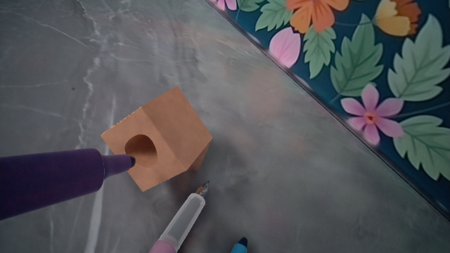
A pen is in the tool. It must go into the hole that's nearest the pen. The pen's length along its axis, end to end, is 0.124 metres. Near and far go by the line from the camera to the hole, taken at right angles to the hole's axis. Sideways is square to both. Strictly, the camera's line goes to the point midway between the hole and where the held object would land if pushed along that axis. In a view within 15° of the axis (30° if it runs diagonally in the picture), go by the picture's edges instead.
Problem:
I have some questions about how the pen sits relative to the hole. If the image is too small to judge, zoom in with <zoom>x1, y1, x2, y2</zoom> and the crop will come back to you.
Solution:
<zoom>30, 53, 230, 253</zoom>
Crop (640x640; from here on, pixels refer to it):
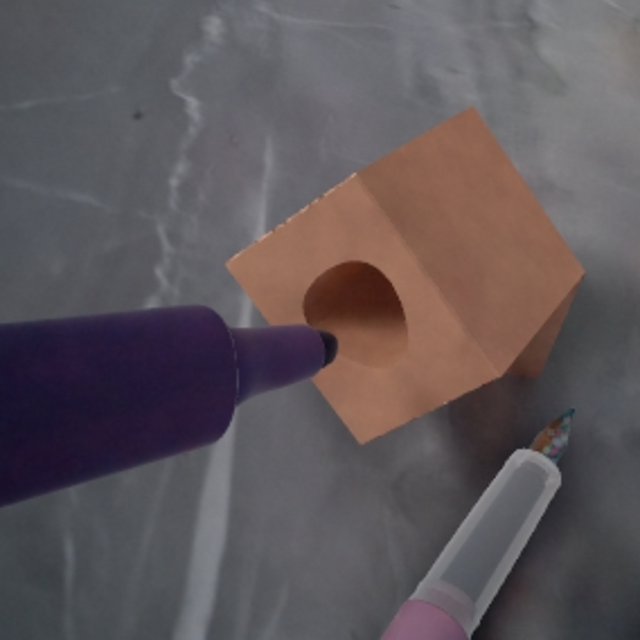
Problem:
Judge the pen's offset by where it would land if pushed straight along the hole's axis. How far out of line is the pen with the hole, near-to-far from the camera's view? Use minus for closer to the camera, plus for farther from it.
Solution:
-3.8 mm
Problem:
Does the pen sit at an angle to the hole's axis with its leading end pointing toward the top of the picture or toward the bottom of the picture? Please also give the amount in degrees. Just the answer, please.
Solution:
18 degrees down
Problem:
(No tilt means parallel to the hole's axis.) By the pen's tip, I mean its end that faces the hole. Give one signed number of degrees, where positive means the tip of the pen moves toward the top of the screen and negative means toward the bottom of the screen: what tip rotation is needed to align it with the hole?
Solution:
18
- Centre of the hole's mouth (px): [357, 316]
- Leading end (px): [335, 347]
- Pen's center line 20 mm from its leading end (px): [228, 369]
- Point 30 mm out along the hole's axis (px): [221, 428]
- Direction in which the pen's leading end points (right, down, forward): [0.32, -0.01, 0.95]
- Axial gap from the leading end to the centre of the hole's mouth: 11.3 mm
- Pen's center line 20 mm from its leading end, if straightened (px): [239, 430]
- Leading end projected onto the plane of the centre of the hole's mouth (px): [379, 310]
